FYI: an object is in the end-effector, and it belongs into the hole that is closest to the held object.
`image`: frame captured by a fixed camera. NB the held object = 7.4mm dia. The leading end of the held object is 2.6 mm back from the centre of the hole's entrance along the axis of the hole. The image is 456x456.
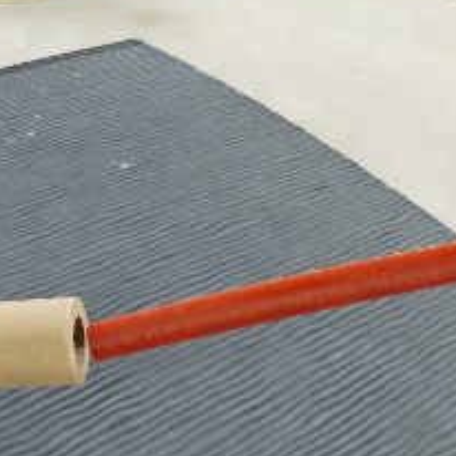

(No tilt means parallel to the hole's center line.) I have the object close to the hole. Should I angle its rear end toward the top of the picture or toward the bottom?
Bottom
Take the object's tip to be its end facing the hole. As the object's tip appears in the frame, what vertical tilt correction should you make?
Tip tilted up
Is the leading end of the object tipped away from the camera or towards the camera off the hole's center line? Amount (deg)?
Away, 2.9°
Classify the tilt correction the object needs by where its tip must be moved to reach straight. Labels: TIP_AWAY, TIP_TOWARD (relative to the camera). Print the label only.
TIP_TOWARD
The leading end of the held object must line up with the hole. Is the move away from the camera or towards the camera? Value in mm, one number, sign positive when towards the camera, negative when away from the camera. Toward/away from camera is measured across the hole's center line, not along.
0.2
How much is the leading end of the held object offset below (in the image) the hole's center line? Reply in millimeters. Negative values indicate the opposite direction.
0.6
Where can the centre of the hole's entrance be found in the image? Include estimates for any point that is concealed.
(79,340)
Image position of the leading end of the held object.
(92,343)
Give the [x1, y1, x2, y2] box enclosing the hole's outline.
[73, 315, 85, 365]
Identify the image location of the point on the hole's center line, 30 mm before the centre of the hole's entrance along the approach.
(239,334)
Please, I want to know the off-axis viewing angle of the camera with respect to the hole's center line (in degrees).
76.2°
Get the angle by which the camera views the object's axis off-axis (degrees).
74.5°
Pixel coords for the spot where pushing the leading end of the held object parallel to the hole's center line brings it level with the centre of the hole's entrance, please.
(79,343)
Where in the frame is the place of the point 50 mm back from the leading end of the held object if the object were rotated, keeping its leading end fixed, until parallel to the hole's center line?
(362,334)
